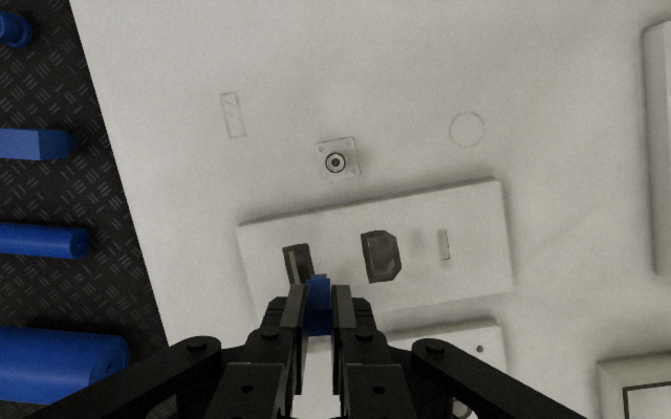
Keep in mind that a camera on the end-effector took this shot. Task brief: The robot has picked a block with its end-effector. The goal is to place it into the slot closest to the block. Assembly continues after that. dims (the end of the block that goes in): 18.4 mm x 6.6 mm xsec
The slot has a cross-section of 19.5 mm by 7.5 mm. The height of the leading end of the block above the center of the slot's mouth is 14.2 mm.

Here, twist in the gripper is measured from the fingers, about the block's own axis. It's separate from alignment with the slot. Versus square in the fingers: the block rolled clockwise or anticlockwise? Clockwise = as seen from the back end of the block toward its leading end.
Anticlockwise

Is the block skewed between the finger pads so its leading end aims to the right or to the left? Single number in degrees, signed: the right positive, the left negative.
0

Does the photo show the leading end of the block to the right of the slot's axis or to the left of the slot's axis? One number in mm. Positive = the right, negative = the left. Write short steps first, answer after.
Leading end at [320, 295], slot at [300, 270]
Gap along the axis ≈ 14.2 mm
Pushed straight in, it lands at [323, 282]
Its miss has a component of 25.9 px to the right
Scale that way ≈ 2.22 px/mm
Offset = 25.9 / 2.22 = 11.7 mm
Final answer: 11.7

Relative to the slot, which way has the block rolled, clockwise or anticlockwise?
Clockwise

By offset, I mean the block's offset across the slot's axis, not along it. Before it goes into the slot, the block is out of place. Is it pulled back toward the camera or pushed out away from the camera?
Pushed out

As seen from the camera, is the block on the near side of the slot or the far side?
far

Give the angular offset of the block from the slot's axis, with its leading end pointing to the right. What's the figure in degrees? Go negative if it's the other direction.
-4

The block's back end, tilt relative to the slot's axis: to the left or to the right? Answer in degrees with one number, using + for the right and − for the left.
4

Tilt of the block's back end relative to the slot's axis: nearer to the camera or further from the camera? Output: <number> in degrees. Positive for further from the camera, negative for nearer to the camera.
-2

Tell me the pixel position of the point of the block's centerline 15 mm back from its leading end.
[320, 310]

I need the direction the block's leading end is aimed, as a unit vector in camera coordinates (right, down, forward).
[-0.02, -0.17, 0.98]

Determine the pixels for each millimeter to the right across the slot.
2.2
